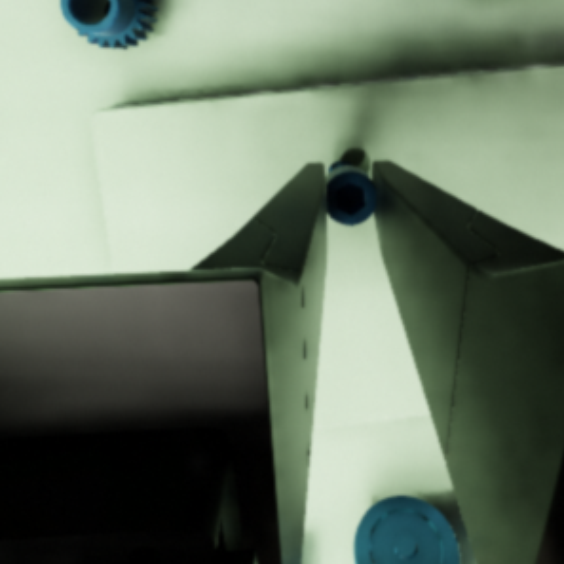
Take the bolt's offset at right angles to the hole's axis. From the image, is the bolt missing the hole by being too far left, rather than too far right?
Yes
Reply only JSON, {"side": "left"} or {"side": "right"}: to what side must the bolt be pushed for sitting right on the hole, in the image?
{"side": "right"}
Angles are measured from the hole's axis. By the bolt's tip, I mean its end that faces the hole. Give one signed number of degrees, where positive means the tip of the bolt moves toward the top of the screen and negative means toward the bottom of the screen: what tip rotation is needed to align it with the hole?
2
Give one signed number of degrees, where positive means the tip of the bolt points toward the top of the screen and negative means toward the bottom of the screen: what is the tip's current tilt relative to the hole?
-2
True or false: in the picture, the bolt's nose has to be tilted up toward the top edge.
True
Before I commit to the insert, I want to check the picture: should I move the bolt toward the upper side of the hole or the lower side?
Move it toward the upper side in the picture.
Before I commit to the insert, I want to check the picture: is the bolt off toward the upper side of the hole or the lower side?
It's off toward the lower side in the picture.
